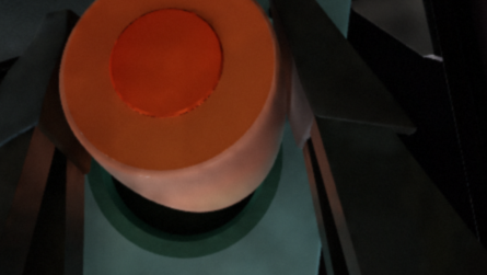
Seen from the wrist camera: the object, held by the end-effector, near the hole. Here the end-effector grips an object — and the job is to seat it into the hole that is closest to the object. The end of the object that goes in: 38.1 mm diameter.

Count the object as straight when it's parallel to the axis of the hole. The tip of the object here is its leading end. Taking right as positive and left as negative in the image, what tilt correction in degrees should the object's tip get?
-7°
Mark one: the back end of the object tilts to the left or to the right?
left
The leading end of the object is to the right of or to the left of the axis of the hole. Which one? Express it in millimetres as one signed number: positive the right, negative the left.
+4.5
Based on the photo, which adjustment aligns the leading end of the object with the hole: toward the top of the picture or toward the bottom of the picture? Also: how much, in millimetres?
4.8 mm down
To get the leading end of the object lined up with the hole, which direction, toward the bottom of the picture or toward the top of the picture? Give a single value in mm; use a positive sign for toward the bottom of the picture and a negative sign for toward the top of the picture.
+4.8
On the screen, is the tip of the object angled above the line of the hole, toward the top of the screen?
No
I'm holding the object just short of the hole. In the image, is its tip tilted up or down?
Down
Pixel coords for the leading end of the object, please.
(200, 126)
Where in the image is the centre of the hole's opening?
(183, 149)
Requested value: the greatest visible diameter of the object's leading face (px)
163
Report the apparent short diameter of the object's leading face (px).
158
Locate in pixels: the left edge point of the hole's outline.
(99, 150)
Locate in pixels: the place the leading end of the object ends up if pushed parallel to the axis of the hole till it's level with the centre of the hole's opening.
(201, 129)
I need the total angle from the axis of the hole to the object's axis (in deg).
14
